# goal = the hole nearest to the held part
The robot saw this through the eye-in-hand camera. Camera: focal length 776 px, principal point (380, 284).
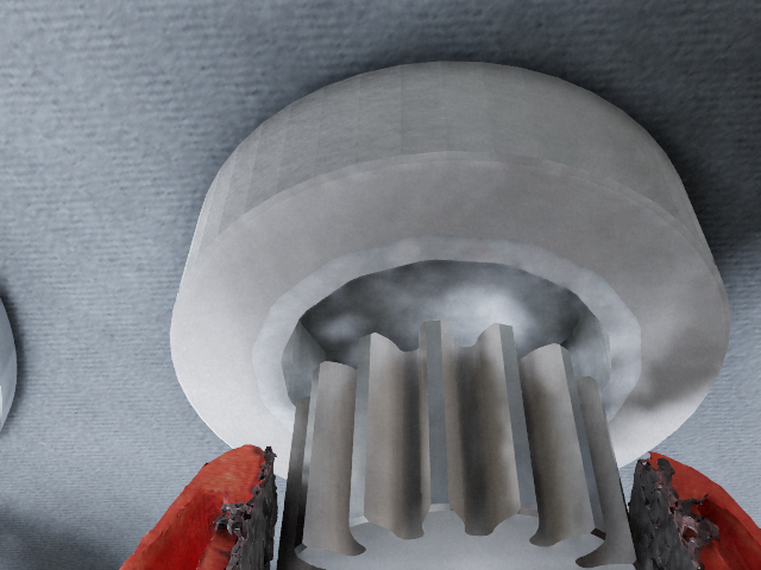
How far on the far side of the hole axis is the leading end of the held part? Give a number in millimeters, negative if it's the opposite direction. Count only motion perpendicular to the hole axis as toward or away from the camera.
7.5
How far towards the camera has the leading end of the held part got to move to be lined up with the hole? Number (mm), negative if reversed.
7.5
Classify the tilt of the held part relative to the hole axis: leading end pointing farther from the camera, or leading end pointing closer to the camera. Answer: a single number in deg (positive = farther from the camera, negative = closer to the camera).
1
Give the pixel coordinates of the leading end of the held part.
(447, 420)
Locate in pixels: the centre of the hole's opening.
(445, 377)
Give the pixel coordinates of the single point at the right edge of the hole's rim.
(611, 370)
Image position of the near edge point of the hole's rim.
(438, 259)
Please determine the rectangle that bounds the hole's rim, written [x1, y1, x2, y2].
[282, 260, 610, 464]
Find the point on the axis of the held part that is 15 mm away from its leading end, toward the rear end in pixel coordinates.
(452, 518)
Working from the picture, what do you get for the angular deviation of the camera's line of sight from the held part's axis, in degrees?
54
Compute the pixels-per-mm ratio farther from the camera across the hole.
4.6
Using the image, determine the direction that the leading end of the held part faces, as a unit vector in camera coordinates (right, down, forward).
[0.02, -0.70, 0.72]
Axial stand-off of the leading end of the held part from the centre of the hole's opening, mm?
1.8 mm
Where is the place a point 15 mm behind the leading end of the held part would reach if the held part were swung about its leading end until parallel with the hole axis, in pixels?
(452, 519)
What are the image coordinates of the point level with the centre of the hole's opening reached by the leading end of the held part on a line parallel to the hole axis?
(447, 410)
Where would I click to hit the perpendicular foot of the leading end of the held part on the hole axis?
(445, 388)
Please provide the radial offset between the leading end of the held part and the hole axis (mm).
7.5
